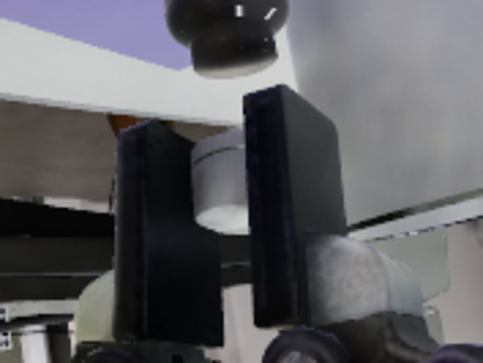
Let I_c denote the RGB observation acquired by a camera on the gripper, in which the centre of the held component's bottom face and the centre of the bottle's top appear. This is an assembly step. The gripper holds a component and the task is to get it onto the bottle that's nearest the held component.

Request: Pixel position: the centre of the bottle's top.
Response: (235, 63)
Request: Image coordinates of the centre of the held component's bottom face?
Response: (249, 150)
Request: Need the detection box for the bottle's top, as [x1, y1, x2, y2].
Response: [193, 45, 277, 79]
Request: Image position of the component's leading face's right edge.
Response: (308, 146)
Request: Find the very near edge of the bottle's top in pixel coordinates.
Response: (232, 46)
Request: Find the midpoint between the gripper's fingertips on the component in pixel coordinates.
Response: (226, 127)
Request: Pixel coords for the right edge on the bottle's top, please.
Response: (278, 56)
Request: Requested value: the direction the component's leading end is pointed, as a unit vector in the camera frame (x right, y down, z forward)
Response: [-0.08, -0.84, 0.53]
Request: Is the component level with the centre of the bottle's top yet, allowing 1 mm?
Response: no
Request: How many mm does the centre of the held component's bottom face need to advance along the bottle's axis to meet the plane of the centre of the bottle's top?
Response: 16 mm
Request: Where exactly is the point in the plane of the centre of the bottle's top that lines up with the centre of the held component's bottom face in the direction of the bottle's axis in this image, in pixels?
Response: (237, 72)
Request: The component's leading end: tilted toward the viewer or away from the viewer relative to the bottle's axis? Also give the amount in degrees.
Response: away, 9 degrees
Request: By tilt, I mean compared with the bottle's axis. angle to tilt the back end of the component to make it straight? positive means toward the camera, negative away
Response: -9°
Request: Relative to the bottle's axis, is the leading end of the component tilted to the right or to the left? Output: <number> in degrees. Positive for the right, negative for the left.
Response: +6
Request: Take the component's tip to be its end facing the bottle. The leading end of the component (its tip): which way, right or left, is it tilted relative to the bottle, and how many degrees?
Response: Right, 6°
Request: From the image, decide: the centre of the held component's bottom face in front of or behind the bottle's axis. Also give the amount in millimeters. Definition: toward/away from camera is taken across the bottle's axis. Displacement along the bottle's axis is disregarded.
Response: behind, 5 mm
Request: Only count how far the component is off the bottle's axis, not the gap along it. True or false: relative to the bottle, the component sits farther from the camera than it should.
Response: True
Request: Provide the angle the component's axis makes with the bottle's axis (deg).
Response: 10 degrees
